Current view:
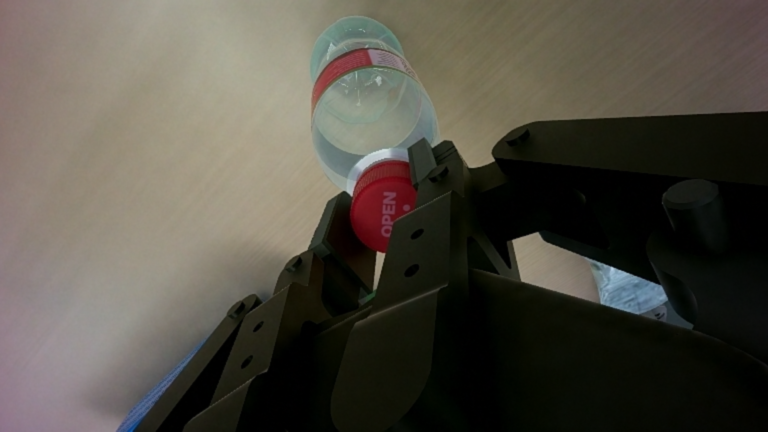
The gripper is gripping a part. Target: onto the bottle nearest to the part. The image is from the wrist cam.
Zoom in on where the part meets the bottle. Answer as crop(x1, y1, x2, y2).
crop(330, 120, 500, 290)
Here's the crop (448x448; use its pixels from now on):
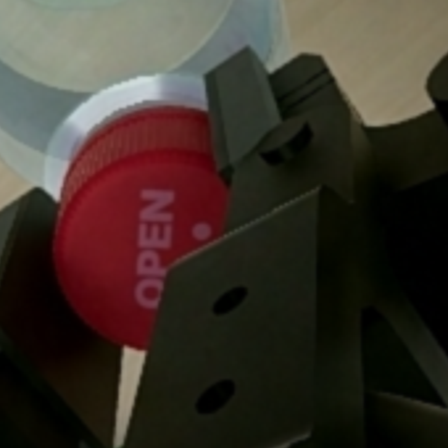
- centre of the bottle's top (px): x=156, y=174

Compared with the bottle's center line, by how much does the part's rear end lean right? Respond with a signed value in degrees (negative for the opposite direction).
-6

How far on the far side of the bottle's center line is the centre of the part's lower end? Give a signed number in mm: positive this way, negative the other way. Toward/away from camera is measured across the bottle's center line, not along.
-2

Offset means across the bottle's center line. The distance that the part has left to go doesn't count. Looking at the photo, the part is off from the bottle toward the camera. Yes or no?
Yes
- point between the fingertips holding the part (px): x=163, y=206
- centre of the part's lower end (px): x=168, y=208
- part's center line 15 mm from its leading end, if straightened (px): x=189, y=282
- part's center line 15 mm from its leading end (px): x=169, y=261

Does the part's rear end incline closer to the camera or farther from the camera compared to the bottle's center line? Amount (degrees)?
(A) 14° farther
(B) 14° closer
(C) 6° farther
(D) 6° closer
B

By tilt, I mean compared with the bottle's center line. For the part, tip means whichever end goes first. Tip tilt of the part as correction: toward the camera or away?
As correction, the tip should be tilted 14° toward the camera.
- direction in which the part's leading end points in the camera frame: [0.02, -0.46, 0.89]
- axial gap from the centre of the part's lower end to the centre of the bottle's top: 10 mm
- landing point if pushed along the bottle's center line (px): x=157, y=165
